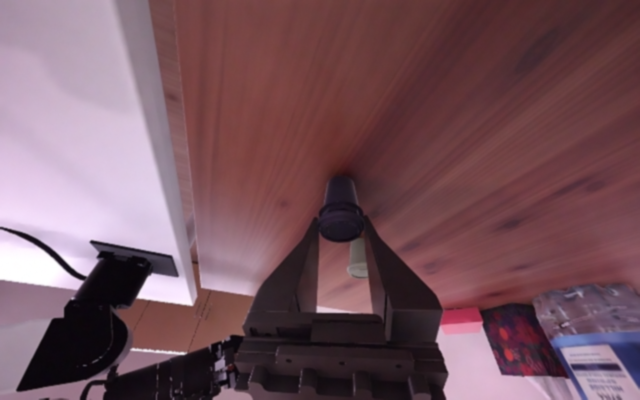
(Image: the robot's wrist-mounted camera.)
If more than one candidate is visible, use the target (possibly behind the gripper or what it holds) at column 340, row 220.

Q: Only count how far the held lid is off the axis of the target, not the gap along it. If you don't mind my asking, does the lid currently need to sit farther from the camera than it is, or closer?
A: farther
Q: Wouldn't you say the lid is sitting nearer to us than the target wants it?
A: Yes
